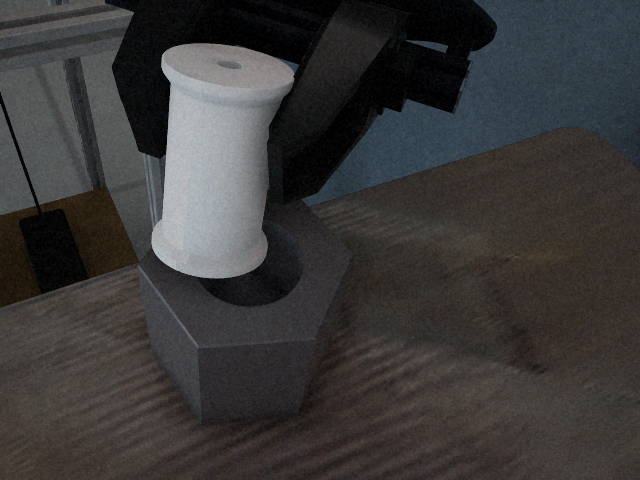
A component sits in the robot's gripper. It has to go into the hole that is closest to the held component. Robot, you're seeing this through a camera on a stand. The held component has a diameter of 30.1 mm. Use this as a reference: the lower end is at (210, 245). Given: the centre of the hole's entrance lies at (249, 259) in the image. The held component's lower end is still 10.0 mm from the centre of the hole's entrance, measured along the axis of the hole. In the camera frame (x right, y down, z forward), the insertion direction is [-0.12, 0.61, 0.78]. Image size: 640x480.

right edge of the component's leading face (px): (266, 250)
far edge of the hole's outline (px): (249, 217)
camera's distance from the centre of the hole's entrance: 18.3 cm
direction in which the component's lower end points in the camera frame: [-0.18, 0.84, 0.52]
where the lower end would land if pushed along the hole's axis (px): (210, 267)

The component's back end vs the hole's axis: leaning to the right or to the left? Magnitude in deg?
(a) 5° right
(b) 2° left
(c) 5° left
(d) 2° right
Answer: a

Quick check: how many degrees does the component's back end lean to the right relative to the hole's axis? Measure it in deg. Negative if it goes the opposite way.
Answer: 5

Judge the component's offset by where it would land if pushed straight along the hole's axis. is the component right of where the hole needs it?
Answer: no

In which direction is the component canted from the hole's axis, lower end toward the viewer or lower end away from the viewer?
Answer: toward

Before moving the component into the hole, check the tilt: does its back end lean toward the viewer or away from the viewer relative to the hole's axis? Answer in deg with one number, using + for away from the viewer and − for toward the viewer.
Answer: 20

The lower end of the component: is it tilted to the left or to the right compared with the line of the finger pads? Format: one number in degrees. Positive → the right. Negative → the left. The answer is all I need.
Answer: 2

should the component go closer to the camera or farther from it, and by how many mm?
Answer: farther from the camera, 2.8 mm
